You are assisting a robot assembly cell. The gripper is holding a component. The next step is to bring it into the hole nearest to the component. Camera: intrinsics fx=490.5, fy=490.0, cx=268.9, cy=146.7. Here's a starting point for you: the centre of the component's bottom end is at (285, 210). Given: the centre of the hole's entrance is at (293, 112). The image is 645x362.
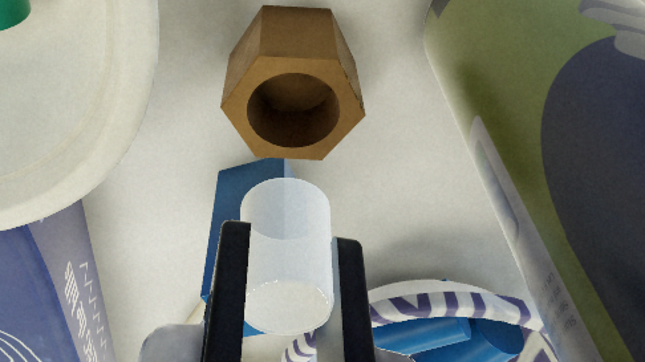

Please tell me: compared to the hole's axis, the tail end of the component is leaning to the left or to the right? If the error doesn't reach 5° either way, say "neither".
neither
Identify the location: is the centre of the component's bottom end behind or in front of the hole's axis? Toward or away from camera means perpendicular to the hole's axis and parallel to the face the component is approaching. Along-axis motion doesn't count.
Behind
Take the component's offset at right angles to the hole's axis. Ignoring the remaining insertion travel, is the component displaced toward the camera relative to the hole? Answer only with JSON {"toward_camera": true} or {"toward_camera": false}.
{"toward_camera": false}
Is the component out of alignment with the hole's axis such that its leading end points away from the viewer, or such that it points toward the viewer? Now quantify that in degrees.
Away, 4°
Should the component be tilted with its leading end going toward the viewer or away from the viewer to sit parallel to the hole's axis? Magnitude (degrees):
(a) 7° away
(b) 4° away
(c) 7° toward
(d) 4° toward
d
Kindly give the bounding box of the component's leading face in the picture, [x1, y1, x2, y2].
[240, 177, 329, 241]
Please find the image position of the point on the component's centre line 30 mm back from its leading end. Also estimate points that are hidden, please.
(285, 304)
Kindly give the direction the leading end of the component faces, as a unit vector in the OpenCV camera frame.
[0.02, -0.60, 0.80]
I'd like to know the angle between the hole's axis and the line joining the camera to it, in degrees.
37°
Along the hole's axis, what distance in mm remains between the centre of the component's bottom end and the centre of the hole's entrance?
26 mm
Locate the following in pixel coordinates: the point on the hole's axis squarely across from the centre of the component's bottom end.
(294, 173)
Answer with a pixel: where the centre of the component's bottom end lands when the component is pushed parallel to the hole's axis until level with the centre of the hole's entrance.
(285, 148)
